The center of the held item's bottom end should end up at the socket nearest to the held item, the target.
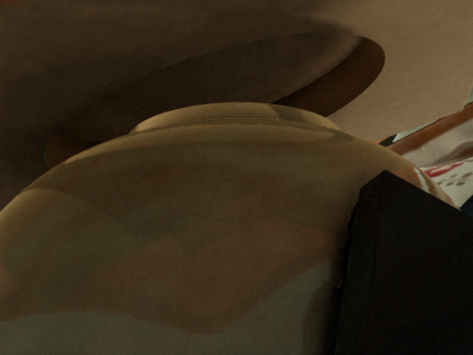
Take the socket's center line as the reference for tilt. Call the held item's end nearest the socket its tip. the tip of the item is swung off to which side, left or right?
right
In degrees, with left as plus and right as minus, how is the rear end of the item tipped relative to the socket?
+16.3°
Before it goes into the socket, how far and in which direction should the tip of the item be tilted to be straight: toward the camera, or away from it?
5.0° toward the camera
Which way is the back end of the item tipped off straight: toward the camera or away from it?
The back end is tipped toward the camera.
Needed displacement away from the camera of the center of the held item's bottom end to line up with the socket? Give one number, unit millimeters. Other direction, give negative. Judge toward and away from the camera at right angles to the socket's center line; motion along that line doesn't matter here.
0.4
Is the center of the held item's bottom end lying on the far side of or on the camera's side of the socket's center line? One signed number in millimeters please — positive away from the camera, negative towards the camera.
-0.4
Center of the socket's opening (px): (225, 113)
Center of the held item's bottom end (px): (237, 141)
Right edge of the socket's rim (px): (384, 62)
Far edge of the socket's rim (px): (239, 155)
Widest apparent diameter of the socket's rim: 355 px
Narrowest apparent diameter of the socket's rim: 107 px
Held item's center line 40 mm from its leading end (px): (237, 330)
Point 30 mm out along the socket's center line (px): (266, 242)
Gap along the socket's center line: 7.0 mm
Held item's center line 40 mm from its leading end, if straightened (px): (294, 319)
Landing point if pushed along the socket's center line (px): (228, 112)
